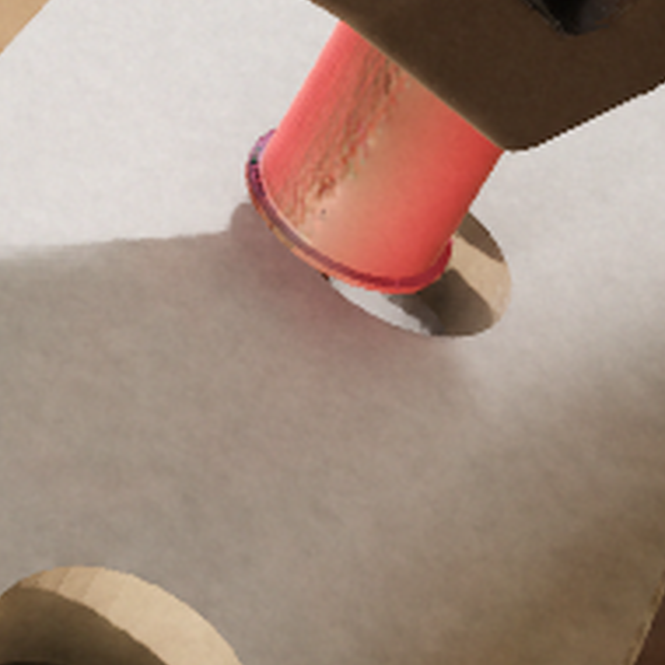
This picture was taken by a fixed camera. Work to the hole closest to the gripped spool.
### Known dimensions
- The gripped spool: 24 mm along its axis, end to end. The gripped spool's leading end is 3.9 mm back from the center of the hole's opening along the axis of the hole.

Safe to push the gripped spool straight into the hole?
No. Shift the gripped spool 5.1 mm right and 5.6 mm away from the camera. Then slide it straight in.
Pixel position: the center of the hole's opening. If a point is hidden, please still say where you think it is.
x=402, y=246
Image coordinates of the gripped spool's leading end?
x=345, y=215
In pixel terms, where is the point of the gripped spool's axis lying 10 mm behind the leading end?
x=399, y=123
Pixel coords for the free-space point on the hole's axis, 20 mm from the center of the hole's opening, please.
x=508, y=62
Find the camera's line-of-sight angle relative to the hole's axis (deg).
54.6
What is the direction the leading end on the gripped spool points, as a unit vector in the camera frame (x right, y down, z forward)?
[-0.41, 0.73, 0.55]
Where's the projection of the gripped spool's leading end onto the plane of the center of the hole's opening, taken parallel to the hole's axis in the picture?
x=326, y=250
